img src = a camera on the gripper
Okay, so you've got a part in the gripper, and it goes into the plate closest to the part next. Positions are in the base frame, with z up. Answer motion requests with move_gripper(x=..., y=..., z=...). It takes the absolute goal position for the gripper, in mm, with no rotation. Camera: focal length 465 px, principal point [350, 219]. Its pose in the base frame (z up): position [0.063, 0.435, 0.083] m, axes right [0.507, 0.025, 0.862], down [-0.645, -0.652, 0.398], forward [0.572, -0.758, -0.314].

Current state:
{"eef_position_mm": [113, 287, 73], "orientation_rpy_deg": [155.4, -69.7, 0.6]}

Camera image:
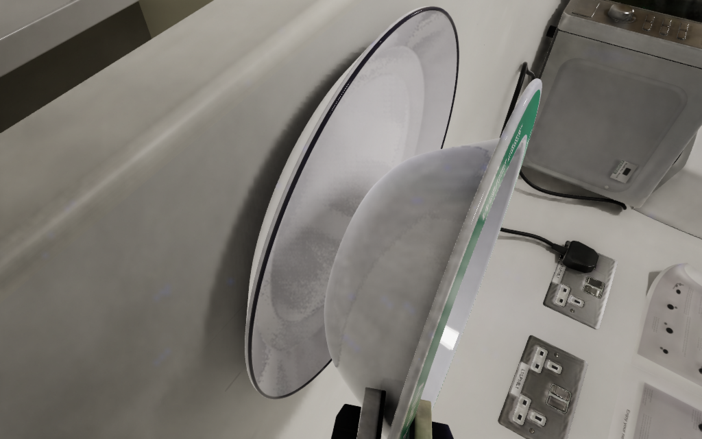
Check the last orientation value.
[155.4, -69.7, 0.6]
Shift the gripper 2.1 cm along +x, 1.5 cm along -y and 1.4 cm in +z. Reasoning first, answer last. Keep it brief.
Now at [113, 287, 73]
Move by [21, -15, 14]
x: 113 + 21 = 134
y: 287 - 15 = 272
z: 73 + 14 = 87
So: move_gripper(x=134, y=272, z=87)
